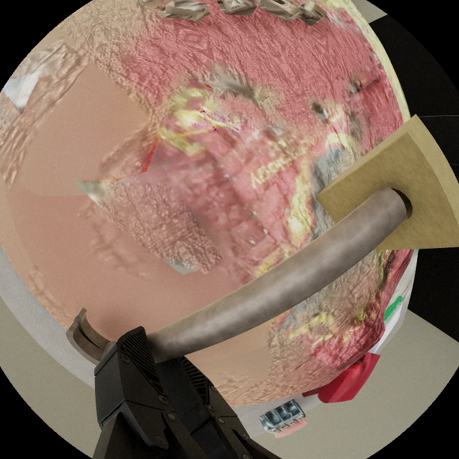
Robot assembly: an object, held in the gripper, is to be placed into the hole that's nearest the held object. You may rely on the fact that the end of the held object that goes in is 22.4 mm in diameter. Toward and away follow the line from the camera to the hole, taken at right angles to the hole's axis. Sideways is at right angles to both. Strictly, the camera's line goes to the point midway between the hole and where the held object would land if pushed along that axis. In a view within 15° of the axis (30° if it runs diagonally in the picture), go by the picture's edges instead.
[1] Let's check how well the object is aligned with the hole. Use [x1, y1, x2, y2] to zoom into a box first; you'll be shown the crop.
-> [199, 110, 459, 370]
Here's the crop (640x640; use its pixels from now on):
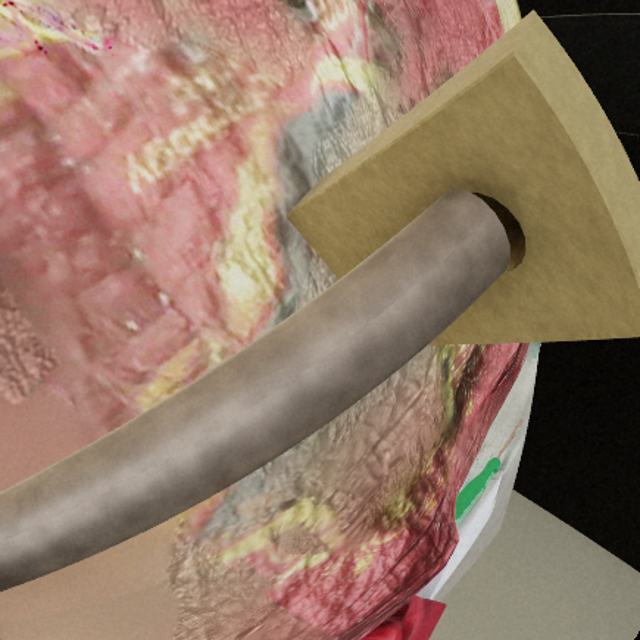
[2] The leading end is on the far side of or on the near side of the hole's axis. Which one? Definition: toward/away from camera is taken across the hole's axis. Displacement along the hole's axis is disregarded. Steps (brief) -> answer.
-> Leading end at (474, 232), hole at (484, 234)
Gap along the axis ≈ 5.9 mm
Pushed straight in, it lands at (483, 217)
Its miss has a component of 13.1 px to the near side
Scale that way ≈ 2.85 px/mm
Offset = 13.1 / 2.85 = 4.6 mm
Answer: Near side
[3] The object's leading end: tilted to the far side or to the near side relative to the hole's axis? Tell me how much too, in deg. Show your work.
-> If it were straight, the object would be seen about 48° from end-on
It's seen about 55° from end-on
Its tail end leans 55 - 48 = 7° to the far side, so its leading end points to the near side
Answer: 7° to the near side
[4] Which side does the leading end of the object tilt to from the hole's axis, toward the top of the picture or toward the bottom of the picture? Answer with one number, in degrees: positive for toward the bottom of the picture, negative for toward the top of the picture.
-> 14
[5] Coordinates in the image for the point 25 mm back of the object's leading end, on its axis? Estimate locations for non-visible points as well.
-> (403, 296)
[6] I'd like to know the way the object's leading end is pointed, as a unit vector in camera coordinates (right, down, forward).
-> [0.81, -0.56, -0.18]
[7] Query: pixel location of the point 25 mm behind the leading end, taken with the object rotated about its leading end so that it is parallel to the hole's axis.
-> (425, 311)
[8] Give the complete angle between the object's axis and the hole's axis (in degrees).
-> 15
